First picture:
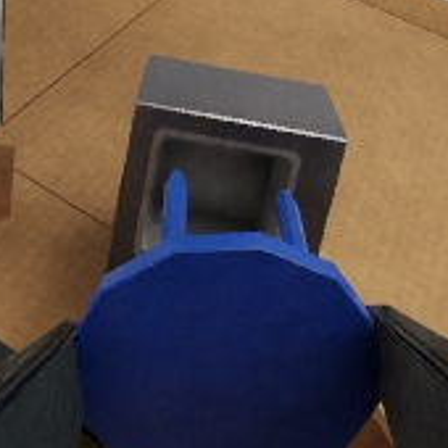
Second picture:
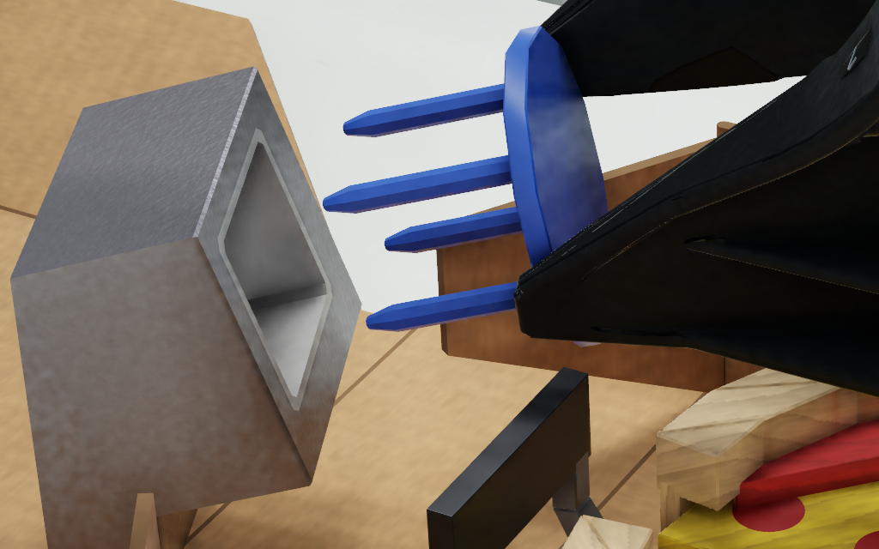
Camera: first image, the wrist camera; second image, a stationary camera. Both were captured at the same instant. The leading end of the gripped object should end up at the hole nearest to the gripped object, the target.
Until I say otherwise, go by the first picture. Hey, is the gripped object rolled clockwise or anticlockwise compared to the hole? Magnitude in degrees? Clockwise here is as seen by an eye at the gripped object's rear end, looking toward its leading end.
clockwise, 1°
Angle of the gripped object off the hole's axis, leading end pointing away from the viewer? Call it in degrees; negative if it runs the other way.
-4
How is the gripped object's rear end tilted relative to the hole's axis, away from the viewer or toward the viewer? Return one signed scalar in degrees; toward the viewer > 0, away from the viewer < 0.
-4
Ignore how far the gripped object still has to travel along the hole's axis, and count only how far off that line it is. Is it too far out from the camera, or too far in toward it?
Too far in toward the camera, 4.8 mm.
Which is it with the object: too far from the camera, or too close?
Too close to the camera, 4.8 mm.
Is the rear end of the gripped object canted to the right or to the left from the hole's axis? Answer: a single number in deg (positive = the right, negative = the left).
1
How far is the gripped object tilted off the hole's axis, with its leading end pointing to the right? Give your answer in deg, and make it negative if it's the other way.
-1
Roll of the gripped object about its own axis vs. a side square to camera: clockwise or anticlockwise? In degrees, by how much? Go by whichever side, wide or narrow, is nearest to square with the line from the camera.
clockwise, 14°
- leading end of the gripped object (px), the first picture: (219, 228)
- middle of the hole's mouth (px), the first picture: (215, 206)
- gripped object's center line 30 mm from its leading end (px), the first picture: (224, 339)
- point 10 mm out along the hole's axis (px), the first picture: (215, 230)
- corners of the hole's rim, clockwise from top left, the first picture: (161, 134), (294, 158), (266, 274), (139, 251)
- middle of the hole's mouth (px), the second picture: (277, 268)
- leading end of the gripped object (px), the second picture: (355, 225)
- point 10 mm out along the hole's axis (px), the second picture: (331, 256)
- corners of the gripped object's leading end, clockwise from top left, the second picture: (342, 118), (388, 247), (368, 334), (320, 202)
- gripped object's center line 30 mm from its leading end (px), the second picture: (525, 193)
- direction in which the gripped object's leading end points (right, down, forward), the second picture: [-0.95, 0.18, 0.25]
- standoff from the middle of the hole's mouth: 16.4 mm
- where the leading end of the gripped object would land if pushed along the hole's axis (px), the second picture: (266, 245)
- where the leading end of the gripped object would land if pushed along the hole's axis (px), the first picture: (218, 188)
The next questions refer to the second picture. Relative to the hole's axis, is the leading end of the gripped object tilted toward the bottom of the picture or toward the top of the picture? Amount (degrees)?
up, 2°
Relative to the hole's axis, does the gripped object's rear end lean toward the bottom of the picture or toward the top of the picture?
down
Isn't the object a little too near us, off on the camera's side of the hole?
Yes
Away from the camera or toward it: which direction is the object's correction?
Away from the camera.
